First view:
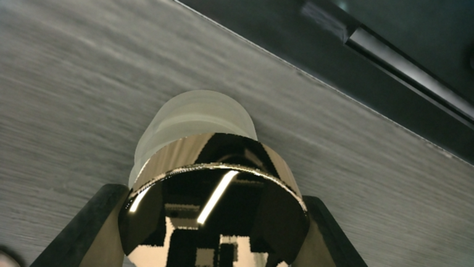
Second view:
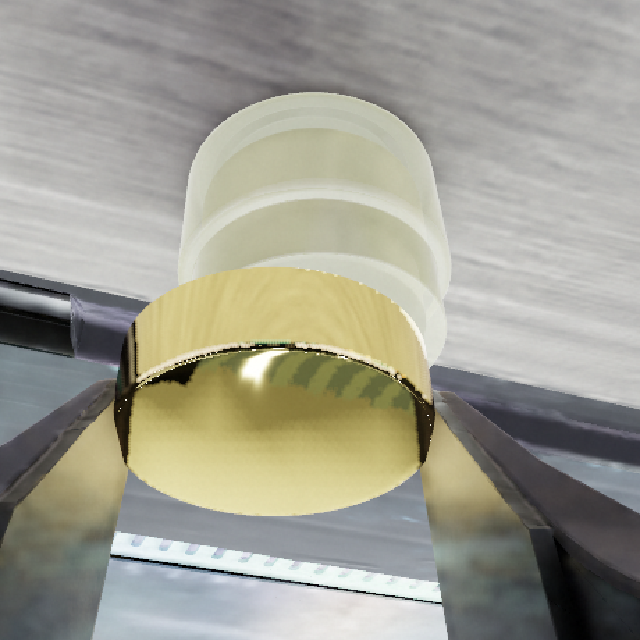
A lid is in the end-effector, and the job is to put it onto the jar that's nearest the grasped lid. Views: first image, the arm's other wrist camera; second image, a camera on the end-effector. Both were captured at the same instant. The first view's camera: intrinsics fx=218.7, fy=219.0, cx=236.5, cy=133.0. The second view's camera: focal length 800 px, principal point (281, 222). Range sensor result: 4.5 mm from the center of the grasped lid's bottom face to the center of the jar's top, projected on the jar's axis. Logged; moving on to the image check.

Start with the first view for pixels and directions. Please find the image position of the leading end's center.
(217, 201)
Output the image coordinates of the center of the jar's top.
(196, 194)
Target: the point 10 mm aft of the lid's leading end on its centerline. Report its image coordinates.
(216, 225)
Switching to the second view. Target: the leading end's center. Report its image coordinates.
(274, 367)
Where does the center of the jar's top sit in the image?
(316, 341)
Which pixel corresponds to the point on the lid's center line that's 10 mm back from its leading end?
(273, 415)
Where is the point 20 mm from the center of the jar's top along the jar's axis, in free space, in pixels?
(320, 437)
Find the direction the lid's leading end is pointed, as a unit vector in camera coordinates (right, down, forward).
[0.00, -0.70, 0.71]
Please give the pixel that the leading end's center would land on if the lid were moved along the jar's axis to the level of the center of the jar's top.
(274, 347)
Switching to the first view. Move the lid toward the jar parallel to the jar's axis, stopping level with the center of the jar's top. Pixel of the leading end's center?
(217, 192)
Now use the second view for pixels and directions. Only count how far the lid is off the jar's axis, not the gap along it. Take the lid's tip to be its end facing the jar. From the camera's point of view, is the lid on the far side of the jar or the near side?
The far side
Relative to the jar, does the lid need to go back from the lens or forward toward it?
Forward toward the lens, 2 mm.
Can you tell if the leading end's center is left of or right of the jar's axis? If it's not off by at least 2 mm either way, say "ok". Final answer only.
left
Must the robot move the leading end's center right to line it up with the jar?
yes
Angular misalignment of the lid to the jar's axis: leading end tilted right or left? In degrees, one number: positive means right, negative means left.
0
